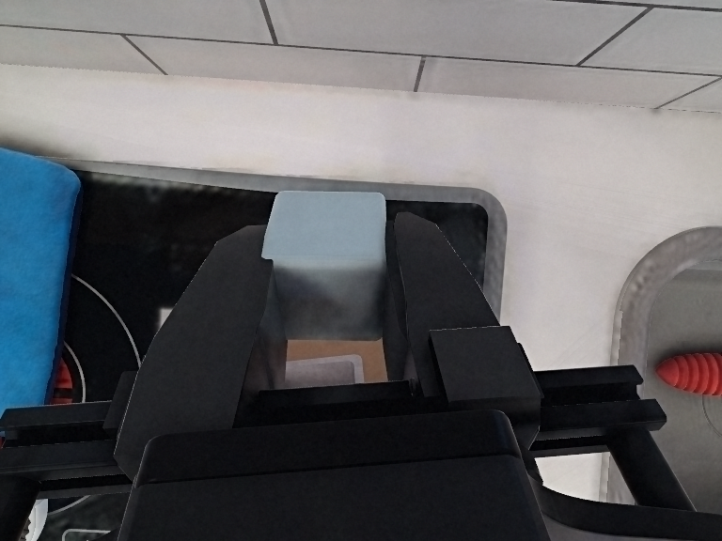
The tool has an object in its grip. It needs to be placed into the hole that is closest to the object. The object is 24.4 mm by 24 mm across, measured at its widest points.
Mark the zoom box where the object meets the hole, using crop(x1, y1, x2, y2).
crop(170, 150, 540, 520)
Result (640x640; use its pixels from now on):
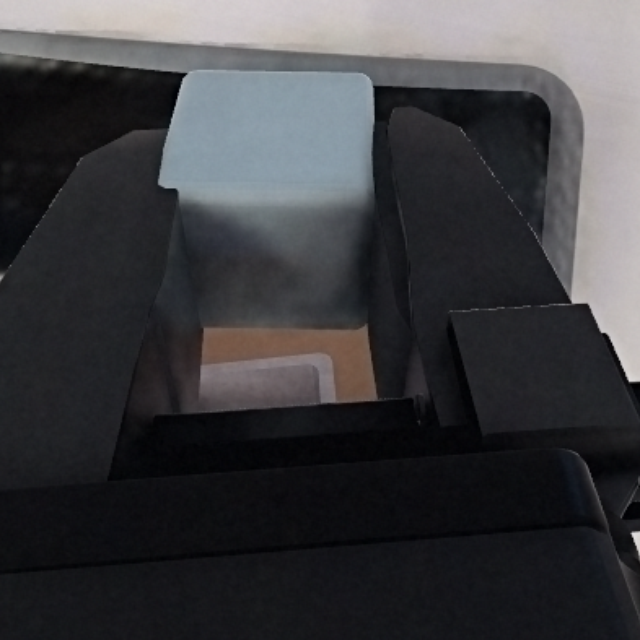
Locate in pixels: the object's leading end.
[279, 264]
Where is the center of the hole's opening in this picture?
[234, 432]
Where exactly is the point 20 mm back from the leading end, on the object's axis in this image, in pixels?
[272, 152]
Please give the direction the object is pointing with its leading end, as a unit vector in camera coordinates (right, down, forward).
[0.00, 0.72, 0.69]
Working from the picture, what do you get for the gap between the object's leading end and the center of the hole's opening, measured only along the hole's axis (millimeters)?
31.4 mm
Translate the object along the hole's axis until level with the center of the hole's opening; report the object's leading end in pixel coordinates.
[302, 423]
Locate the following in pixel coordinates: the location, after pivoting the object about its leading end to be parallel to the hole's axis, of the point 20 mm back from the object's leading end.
[260, 134]
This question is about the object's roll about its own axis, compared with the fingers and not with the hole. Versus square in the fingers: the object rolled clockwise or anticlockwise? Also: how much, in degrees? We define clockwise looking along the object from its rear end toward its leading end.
clockwise, 6.3°
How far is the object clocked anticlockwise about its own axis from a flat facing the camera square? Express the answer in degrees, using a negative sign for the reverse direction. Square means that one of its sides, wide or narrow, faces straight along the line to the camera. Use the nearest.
-6.7
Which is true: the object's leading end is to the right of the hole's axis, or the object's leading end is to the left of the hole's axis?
right
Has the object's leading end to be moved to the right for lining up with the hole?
no
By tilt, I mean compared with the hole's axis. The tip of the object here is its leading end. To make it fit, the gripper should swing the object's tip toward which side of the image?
Right
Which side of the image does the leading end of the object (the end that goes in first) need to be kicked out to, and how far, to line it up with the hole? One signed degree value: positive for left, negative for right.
-2.3°
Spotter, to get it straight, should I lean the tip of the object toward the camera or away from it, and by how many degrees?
Toward the camera, 12.3°
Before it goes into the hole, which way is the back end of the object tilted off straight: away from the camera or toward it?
The back end is tilted 12.3° toward the camera.
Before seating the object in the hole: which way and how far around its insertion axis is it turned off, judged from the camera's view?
clockwise 5.5°
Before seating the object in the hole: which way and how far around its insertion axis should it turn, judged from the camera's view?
counterclockwise 5.5°
